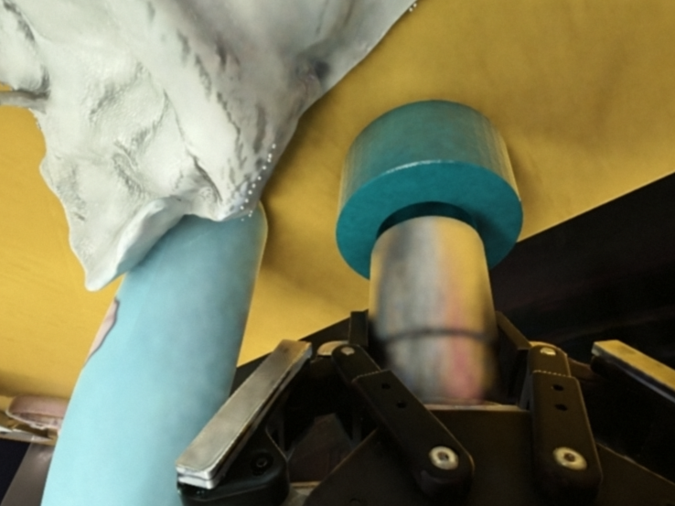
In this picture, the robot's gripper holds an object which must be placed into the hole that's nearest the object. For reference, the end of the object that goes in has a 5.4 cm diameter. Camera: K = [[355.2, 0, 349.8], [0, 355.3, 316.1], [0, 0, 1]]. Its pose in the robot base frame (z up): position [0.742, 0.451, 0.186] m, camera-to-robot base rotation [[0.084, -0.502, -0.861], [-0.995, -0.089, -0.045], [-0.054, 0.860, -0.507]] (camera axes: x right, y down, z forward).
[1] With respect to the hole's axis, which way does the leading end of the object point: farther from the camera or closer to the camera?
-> Closer

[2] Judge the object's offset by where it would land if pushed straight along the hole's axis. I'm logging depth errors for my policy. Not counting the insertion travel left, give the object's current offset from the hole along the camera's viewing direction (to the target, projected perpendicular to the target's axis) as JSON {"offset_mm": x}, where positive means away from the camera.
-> {"offset_mm": -14}

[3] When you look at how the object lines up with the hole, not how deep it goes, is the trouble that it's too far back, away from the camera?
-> No

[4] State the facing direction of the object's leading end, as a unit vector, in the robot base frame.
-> [0.07, 0.01, -1.00]

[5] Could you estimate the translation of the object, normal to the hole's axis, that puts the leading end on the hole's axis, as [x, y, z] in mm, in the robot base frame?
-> [-13.3, -4.4, 0.0]
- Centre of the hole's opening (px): [425, 240]
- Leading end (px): [425, 248]
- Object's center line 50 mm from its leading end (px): [430, 341]
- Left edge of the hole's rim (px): [376, 245]
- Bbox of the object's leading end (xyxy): [375, 213, 477, 275]
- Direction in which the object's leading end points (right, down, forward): [0.05, -0.89, 0.45]
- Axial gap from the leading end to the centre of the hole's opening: 18 mm
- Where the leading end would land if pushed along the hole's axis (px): [423, 221]
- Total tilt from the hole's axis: 4.0 degrees
